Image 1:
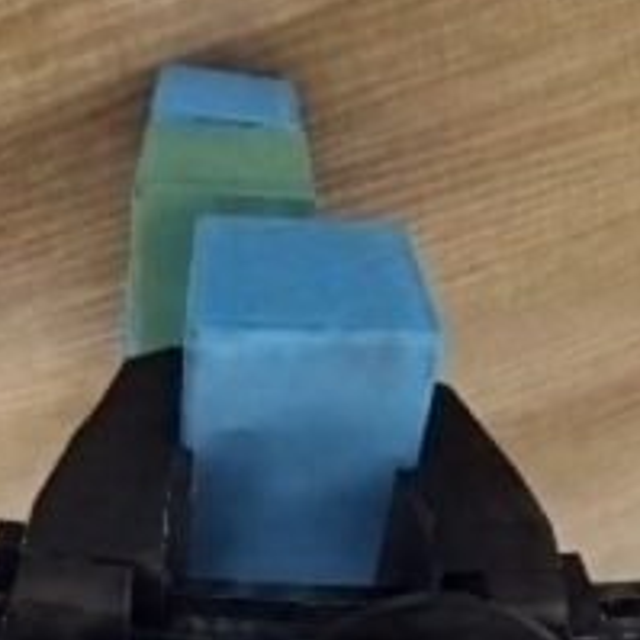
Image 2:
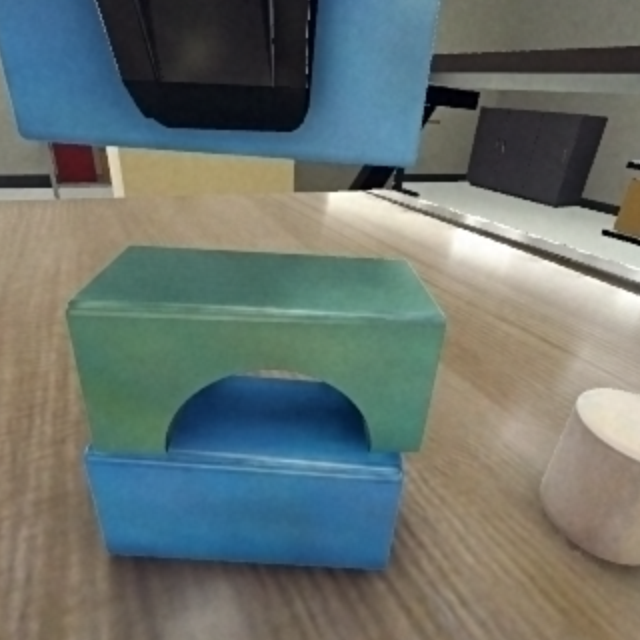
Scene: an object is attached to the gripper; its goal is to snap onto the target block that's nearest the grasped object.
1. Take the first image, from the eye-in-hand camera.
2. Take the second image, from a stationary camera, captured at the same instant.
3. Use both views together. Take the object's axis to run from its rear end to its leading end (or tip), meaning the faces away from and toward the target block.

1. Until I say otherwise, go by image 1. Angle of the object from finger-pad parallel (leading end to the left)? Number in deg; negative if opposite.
0
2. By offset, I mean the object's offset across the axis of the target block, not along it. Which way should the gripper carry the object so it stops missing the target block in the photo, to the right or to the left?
It should carry it to the left.
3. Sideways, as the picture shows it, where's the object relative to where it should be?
Too far right
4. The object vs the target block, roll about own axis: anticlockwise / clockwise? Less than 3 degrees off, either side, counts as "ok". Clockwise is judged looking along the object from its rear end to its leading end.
ok
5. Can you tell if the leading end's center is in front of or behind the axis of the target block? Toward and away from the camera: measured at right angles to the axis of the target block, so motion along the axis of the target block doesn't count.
In front
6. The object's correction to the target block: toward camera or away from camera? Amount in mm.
Away from camera, 6.3 mm.
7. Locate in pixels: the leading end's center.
(283, 395)
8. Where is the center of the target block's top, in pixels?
(214, 348)
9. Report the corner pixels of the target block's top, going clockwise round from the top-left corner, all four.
(132, 183), (318, 197), (282, 481), (127, 470)
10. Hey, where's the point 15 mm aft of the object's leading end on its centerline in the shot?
(284, 458)
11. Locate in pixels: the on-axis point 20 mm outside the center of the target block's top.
(208, 418)
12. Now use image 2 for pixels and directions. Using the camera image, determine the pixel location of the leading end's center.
(237, 146)
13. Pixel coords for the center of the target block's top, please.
(269, 276)
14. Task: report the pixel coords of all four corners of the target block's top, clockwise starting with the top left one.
(55, 303), (128, 242), (409, 257), (451, 318)
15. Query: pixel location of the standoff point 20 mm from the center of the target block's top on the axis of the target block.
(270, 165)
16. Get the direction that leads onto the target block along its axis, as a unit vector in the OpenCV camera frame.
[-0.08, 0.88, 0.46]
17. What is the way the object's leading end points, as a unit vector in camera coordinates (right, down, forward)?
[-0.08, 0.88, 0.46]
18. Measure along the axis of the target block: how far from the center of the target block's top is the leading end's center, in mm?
21.5 mm
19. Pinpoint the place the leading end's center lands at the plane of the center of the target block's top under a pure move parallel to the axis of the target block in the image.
(240, 254)
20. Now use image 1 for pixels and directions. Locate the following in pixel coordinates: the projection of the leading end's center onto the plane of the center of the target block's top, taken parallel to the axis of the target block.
(280, 320)
